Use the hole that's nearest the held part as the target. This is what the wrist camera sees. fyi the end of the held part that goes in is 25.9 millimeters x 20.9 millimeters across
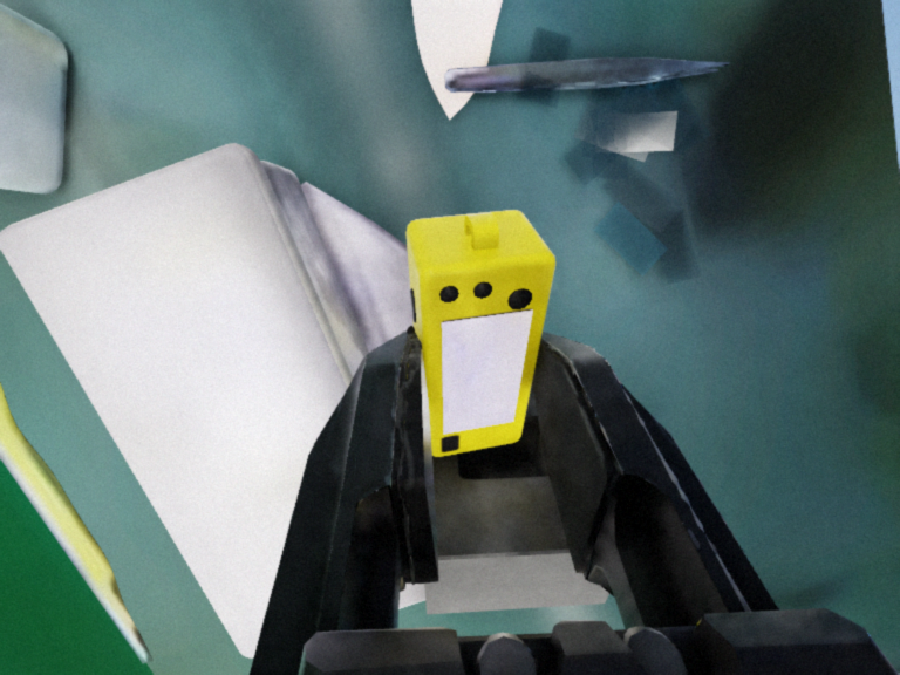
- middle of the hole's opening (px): (503, 444)
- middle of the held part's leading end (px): (468, 422)
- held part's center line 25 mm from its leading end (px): (471, 363)
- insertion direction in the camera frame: [0.00, 0.81, 0.59]
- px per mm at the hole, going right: 3.4
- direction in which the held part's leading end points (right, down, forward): [0.00, 0.73, 0.68]
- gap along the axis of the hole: 8.4 mm
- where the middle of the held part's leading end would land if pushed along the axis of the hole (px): (467, 441)
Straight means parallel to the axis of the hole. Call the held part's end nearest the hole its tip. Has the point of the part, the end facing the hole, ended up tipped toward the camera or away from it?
Away from it
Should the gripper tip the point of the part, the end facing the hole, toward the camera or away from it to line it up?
Toward the camera
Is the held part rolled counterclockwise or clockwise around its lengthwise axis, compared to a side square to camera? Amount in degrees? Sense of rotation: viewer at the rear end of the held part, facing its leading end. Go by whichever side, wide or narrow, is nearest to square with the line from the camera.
16° counterclockwise
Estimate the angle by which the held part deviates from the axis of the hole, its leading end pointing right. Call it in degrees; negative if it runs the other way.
-1
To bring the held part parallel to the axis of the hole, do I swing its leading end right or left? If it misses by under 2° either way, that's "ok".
ok
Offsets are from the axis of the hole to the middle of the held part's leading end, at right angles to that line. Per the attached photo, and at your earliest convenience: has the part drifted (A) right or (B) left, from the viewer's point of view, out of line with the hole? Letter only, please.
B
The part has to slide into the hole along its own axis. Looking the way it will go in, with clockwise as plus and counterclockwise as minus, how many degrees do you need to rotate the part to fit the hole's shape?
+9°
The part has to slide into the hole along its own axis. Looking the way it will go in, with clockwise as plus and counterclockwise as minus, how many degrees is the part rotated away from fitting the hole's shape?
-9°
